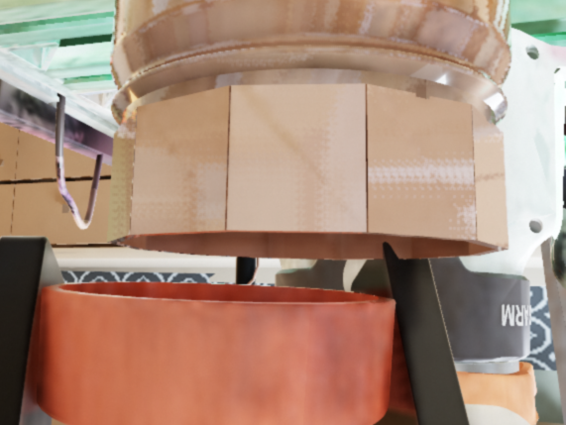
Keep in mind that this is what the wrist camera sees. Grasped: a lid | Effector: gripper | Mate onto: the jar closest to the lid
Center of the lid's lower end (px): x=220, y=289
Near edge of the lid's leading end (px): x=205, y=302
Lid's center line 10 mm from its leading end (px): x=217, y=351
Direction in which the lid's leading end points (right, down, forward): [0.04, -0.99, 0.11]
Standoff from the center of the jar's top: 5.6 mm
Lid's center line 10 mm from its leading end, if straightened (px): x=218, y=351
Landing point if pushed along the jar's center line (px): x=221, y=256
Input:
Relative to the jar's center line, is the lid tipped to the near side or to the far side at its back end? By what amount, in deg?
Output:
3° to the far side
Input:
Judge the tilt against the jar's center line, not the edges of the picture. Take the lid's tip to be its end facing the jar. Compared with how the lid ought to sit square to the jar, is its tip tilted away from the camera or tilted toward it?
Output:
Toward it
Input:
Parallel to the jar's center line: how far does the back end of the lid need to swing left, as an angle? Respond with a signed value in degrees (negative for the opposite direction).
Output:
-1
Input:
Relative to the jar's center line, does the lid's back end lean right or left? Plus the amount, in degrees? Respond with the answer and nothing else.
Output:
1° left
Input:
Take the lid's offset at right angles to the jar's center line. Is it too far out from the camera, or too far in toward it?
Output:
Too far out from the camera, 21.0 mm.
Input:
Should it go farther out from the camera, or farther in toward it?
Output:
Farther in toward the camera, 21.0 mm.
